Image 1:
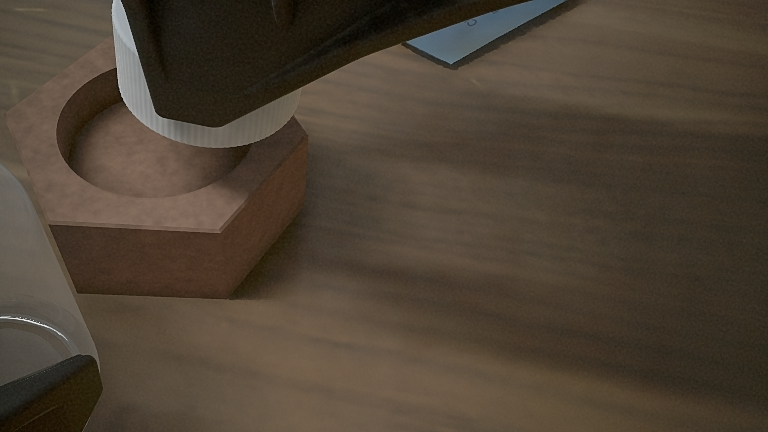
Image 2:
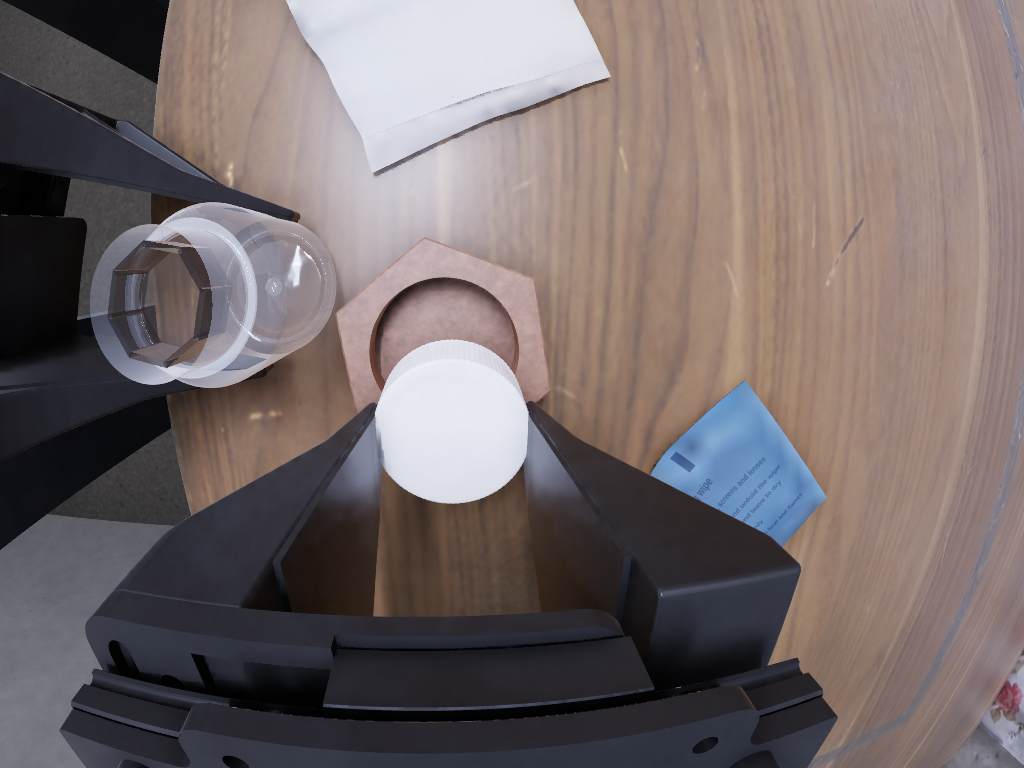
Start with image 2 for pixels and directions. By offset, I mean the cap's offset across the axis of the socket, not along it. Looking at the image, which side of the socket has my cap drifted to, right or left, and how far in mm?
Right, 2.0 mm
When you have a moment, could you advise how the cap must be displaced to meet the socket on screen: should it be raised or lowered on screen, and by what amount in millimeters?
Raised, 12.3 mm
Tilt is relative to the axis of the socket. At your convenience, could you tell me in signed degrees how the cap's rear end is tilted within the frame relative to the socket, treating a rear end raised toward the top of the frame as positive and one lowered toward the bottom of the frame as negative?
-5.7°
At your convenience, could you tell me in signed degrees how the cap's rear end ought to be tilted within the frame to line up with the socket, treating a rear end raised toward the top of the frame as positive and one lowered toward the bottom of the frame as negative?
+5.7°
